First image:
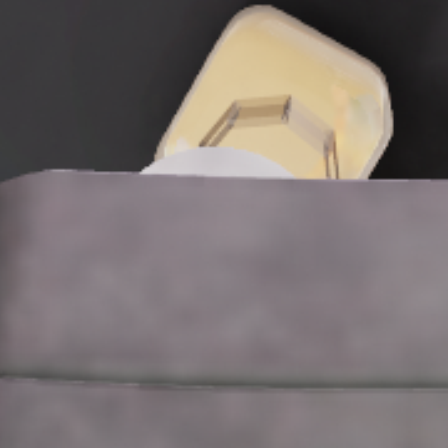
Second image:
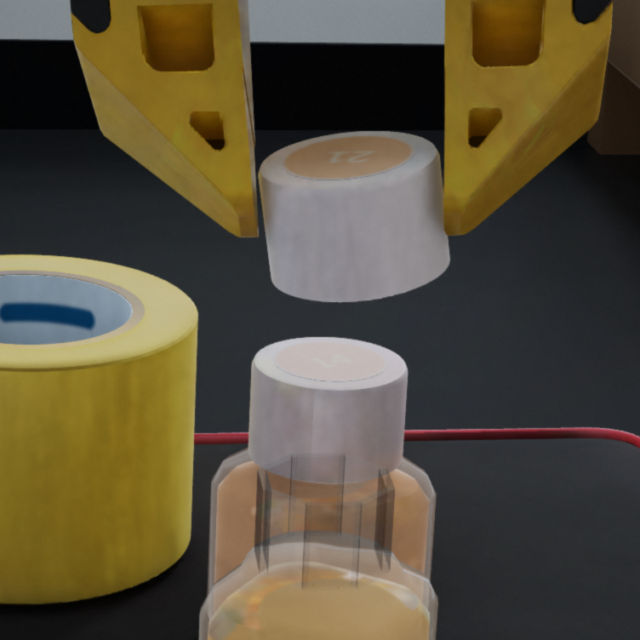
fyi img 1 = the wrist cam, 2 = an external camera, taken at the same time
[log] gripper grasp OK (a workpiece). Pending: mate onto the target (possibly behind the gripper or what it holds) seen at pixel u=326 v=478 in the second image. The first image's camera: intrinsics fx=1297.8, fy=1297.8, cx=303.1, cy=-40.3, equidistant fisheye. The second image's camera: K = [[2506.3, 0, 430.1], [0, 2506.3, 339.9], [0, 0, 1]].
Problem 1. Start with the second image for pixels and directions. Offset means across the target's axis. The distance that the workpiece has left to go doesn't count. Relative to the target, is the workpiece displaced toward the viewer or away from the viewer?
Toward the viewer

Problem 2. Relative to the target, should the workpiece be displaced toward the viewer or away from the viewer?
Away from the viewer

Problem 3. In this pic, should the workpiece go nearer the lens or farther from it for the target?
Farther

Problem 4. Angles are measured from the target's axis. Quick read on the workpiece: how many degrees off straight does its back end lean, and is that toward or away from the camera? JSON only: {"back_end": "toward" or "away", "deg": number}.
{"back_end": "toward", "deg": 3}

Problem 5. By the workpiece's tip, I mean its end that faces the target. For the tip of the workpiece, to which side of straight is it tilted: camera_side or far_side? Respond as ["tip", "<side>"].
["tip", "far_side"]

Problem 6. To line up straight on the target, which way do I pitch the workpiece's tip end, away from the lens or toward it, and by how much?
Toward the lens, 3°

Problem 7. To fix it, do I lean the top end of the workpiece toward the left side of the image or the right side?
Right side

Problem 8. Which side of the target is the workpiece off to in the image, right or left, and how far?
Right, 3.8 mm

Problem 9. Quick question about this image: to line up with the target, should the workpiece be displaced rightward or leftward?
It should be displaced leftward.

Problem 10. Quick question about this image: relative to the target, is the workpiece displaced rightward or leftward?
It's displaced rightward.
